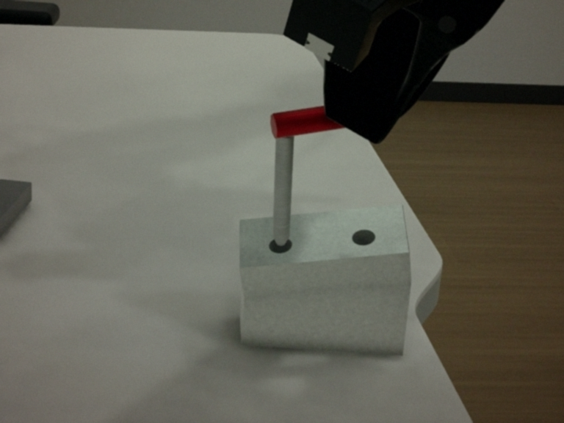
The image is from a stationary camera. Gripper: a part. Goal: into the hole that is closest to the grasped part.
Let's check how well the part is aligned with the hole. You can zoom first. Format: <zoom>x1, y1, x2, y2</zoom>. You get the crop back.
<zoom>220, 150, 360, 290</zoom>
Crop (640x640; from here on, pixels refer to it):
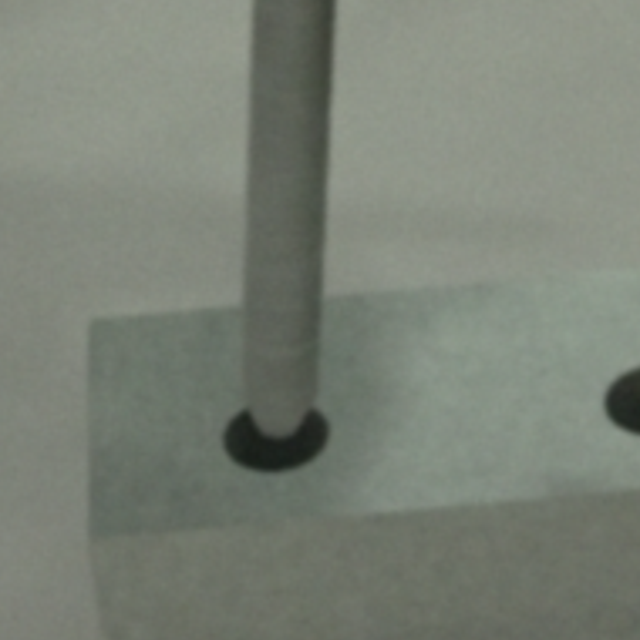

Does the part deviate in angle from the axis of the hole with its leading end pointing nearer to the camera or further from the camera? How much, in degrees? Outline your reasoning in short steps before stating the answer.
If it were straight, the part would be seen about 48° from end-on
It's seen about 47° from end-on
Its tail end leans 48 - 47 = 1° nearer to the camera, so its leading end points further from the camera
Answer: 1° further

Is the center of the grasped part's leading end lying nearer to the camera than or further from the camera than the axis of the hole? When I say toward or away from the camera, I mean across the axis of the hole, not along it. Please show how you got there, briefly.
Leading end at (277, 427), hole at (276, 435)
Gap along the axis ≈ 5.6 mm
Pushed straight in, it lands at (285, 480)
Its miss has a component of 45.8 px nearer to the camera
Scale that way ≈ 8.8 px/mm
Offset = 45.8 / 8.8 = 5.2 mm
Answer: nearer

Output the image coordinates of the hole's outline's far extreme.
(271, 400)

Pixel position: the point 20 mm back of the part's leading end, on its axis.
(285, 228)

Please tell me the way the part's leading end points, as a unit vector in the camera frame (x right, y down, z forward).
[-0.03, 0.75, 0.66]

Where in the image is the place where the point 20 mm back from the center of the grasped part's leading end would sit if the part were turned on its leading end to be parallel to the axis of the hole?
(248, 229)

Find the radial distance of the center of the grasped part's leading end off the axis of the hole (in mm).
5.2
